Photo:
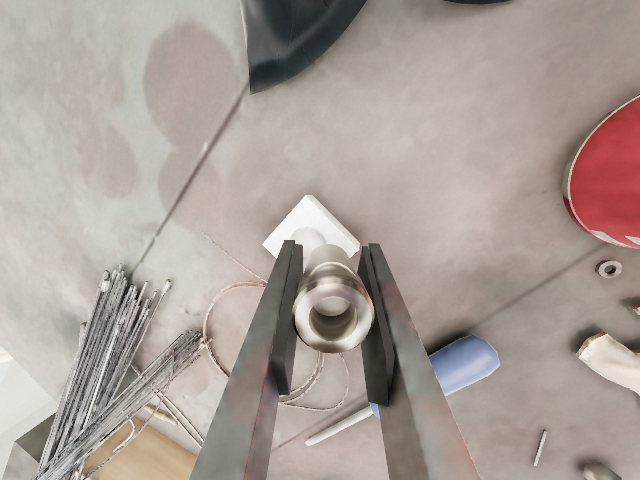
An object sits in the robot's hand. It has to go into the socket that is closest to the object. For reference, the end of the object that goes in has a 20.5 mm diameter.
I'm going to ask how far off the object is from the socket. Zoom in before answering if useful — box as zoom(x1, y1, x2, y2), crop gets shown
zoom(210, 140, 430, 360)
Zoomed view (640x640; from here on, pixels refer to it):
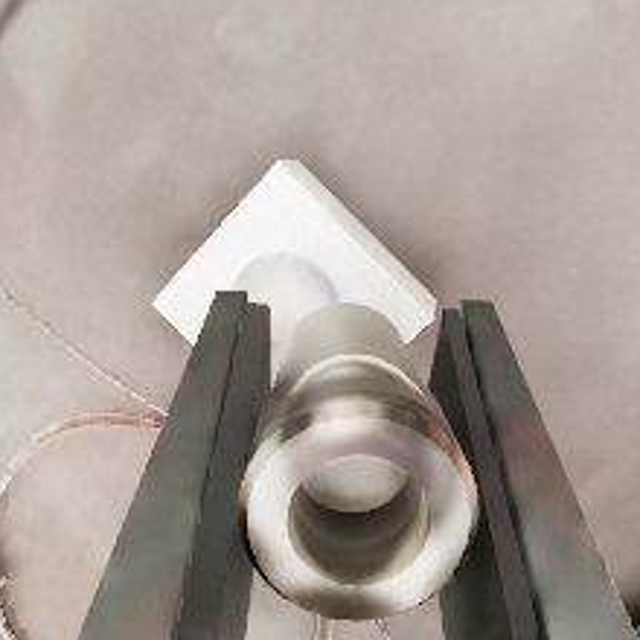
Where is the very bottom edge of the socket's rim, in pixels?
[284, 362]
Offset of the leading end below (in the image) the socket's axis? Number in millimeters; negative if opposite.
2.6
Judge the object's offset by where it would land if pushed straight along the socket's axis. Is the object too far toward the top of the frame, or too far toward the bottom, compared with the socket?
Too far toward the bottom
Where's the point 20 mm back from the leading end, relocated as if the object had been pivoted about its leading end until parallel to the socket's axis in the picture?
[317, 415]
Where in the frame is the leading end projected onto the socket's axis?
[245, 342]
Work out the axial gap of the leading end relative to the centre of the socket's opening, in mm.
23.2 mm
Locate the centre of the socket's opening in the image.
[283, 308]
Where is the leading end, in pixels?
[344, 364]
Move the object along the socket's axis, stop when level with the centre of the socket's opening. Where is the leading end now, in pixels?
[365, 325]
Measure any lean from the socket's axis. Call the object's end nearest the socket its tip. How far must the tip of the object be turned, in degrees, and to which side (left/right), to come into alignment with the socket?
12 degrees, right
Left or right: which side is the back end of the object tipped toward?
Right
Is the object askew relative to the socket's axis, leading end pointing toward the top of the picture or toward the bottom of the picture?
down
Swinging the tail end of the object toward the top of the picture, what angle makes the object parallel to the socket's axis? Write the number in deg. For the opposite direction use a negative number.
-2
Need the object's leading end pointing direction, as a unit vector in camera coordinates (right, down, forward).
[0.01, -0.19, 0.98]
